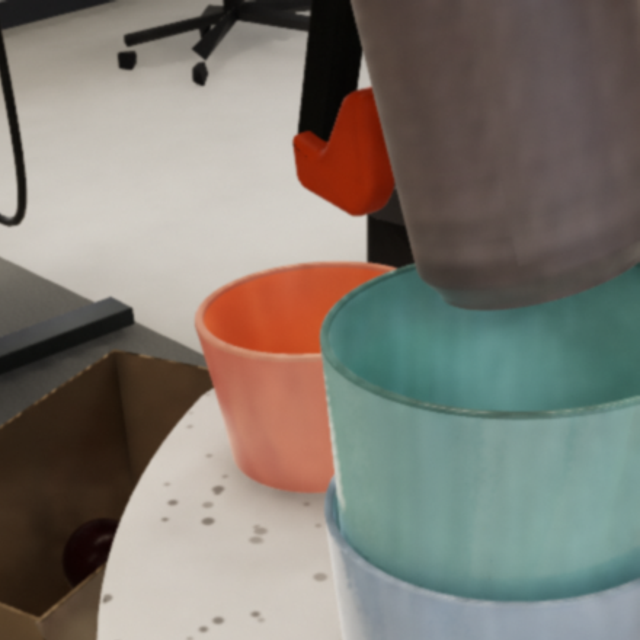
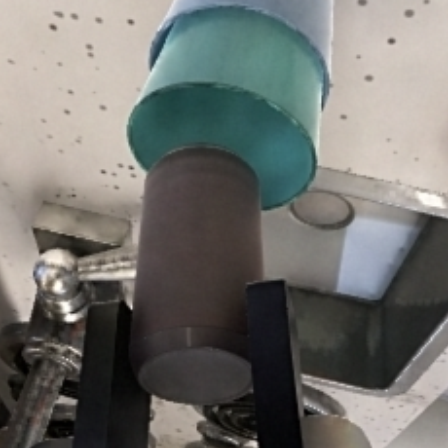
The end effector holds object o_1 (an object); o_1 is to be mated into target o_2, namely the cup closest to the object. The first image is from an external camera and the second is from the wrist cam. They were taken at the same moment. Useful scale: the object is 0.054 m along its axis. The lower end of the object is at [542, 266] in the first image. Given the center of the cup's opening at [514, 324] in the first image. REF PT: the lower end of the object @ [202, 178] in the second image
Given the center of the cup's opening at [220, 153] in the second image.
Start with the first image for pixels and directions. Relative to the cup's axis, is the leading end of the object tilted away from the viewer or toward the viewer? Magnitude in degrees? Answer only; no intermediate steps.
Toward, 2°

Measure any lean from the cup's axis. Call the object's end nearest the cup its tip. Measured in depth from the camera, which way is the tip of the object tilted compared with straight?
Toward the camera

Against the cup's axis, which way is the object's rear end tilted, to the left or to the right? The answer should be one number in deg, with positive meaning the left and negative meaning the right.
+14

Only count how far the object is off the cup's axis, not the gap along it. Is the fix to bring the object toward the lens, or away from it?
Away from the lens, 1 mm.
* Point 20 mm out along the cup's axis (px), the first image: [526, 162]
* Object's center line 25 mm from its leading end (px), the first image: [501, 54]
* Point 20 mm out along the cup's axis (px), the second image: [202, 219]
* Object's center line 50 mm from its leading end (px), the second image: [198, 361]
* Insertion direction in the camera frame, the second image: [0.21, -0.83, 0.52]
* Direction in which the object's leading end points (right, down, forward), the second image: [0.00, -0.78, 0.63]
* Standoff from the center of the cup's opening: 8 mm
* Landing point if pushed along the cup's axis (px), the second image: [209, 153]
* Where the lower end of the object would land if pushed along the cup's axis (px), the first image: [537, 327]
